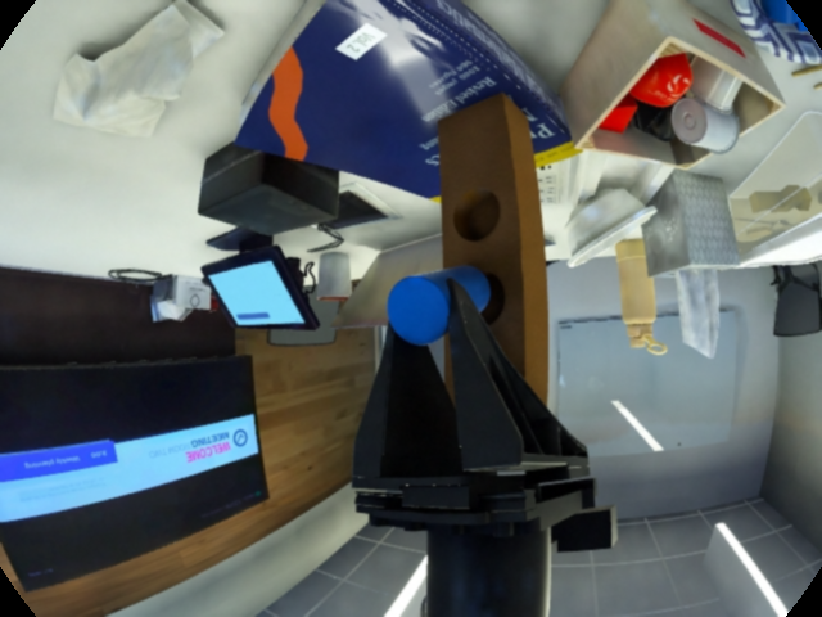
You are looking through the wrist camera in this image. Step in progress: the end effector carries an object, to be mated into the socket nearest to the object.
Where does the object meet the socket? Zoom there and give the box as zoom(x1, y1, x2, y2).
zoom(340, 200, 550, 410)
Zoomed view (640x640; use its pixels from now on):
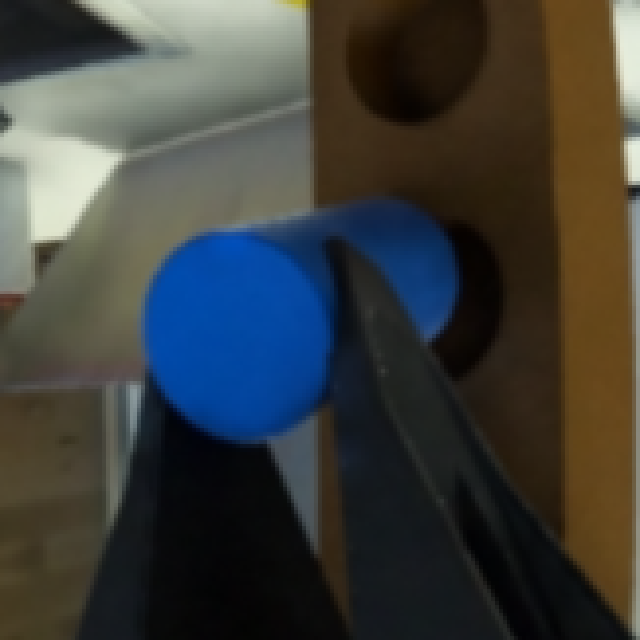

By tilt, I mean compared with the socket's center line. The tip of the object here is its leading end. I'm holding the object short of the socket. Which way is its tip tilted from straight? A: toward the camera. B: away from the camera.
B

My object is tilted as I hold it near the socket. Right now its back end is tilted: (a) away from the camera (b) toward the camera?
b

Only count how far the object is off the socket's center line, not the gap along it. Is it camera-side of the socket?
No.

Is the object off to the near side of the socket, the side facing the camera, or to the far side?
far
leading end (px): (384, 276)
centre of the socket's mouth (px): (424, 299)
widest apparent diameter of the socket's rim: 177 px
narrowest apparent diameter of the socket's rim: 148 px
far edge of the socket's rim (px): (354, 290)
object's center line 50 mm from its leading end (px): (264, 325)
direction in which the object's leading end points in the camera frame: [0.49, -0.19, 0.85]
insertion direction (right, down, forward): [0.70, 0.03, 0.72]
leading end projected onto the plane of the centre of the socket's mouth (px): (410, 279)
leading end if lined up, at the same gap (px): (398, 296)
